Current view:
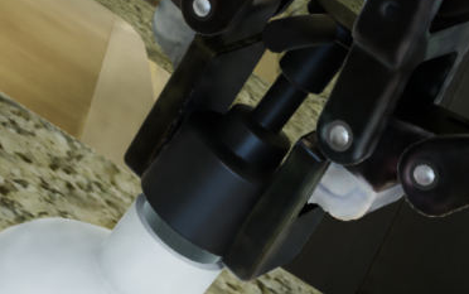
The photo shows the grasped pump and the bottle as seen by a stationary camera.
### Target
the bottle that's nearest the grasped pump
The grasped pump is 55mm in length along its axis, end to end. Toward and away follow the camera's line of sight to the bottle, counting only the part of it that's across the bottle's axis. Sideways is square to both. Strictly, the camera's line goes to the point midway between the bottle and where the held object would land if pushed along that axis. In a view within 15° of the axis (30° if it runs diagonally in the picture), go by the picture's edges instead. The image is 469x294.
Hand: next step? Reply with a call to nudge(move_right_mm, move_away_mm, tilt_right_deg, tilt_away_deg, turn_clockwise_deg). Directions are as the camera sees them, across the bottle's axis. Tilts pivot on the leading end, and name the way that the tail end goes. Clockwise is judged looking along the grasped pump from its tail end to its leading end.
nudge(0.2, -2.7, 0, -4, 0)
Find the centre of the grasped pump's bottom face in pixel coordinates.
[192, 215]
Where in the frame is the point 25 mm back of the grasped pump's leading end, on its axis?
[260, 128]
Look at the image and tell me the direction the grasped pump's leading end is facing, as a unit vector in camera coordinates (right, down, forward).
[-0.56, 0.74, 0.37]
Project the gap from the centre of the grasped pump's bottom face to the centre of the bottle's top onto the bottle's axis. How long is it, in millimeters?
2.9 mm
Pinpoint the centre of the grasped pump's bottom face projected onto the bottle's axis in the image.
[190, 220]
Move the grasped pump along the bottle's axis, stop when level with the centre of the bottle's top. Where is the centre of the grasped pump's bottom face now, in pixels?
[185, 224]
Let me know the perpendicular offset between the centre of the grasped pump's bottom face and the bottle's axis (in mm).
2.7
